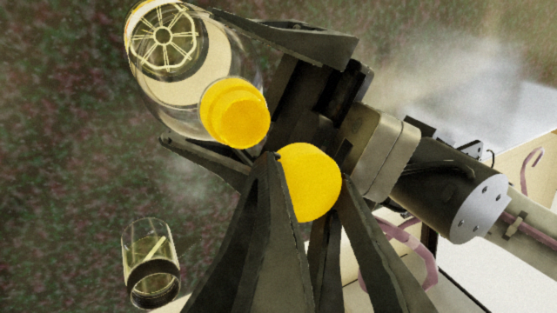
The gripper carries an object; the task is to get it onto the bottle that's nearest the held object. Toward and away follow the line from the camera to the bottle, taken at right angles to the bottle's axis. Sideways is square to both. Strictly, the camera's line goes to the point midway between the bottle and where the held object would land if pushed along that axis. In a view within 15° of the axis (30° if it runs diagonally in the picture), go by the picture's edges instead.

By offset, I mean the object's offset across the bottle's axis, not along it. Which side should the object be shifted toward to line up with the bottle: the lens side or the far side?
the lens side
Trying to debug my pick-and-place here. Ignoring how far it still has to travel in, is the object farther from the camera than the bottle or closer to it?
Farther
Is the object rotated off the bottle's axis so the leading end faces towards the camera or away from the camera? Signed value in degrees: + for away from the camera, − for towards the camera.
7
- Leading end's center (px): x=295, y=176
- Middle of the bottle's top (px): x=245, y=124
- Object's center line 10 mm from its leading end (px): x=306, y=186
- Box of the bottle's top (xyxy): [218, 97, 270, 149]
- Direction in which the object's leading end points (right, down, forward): [-0.35, -0.34, 0.88]
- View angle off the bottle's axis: 28 degrees
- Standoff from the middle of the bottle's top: 31 mm
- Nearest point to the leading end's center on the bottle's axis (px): x=272, y=152
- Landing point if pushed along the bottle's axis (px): x=266, y=145
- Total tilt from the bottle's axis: 7 degrees
